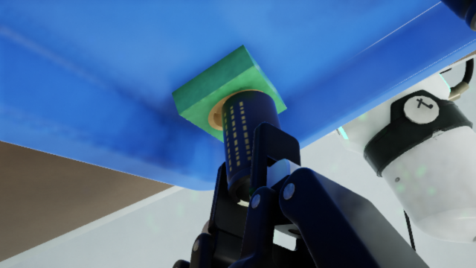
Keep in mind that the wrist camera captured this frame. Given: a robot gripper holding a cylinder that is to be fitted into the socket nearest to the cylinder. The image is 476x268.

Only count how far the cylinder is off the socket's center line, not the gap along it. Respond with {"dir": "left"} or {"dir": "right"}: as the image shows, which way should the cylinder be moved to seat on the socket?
{"dir": "left"}
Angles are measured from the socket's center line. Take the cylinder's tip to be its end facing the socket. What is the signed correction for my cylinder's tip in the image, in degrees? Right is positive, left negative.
-11°
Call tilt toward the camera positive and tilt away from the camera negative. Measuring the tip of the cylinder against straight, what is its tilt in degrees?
-13°
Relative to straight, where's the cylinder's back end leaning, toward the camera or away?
It's leaning toward the camera.
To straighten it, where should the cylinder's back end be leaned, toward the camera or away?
It should be leaned away from the camera.
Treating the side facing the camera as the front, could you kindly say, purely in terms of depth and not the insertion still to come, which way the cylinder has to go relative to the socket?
Toward the back
